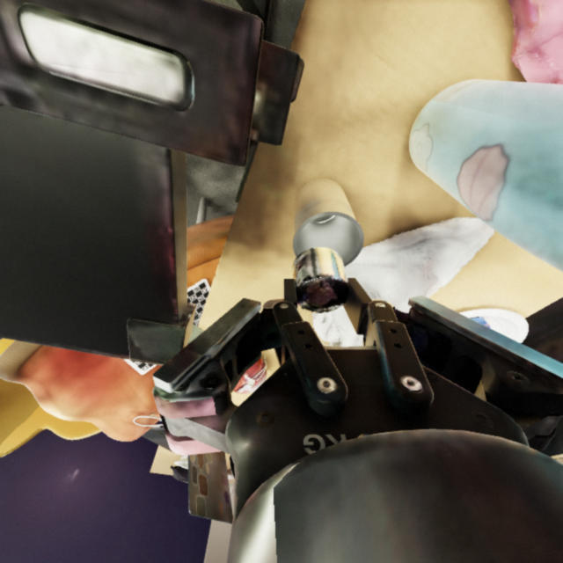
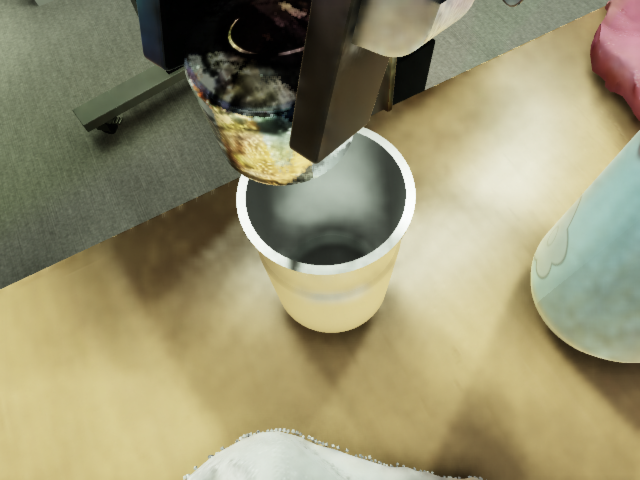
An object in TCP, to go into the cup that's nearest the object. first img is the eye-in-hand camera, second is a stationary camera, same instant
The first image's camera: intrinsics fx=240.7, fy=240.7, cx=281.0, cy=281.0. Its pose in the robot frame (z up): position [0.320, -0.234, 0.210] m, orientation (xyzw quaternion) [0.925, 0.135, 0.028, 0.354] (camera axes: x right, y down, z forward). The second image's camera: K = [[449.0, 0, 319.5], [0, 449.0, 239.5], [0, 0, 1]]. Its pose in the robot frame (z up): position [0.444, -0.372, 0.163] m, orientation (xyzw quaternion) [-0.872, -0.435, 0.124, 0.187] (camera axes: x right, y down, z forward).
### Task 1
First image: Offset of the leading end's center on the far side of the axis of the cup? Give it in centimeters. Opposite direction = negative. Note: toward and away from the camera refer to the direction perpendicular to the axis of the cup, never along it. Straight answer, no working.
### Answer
0.01
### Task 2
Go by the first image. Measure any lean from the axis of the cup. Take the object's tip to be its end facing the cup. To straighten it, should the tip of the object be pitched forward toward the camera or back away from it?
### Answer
The tip should be pitched back away from the camera.
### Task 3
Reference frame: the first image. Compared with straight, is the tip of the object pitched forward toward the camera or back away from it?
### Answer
The tip is pitched forward toward the camera.
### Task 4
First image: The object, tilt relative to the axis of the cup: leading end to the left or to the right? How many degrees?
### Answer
Left, 1.2 degrees
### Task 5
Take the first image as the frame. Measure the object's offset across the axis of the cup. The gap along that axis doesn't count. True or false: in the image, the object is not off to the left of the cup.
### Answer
False
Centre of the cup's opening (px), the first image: [327, 244]
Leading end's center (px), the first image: [317, 266]
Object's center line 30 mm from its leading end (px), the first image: [321, 296]
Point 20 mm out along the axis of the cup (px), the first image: [330, 258]
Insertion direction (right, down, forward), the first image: [0.04, -0.66, 0.75]
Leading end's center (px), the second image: [285, 125]
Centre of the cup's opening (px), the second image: [325, 192]
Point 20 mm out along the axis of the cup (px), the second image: [322, 154]
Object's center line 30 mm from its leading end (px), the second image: [267, 38]
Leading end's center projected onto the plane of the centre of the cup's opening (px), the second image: [296, 181]
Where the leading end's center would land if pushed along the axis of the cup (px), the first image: [315, 246]
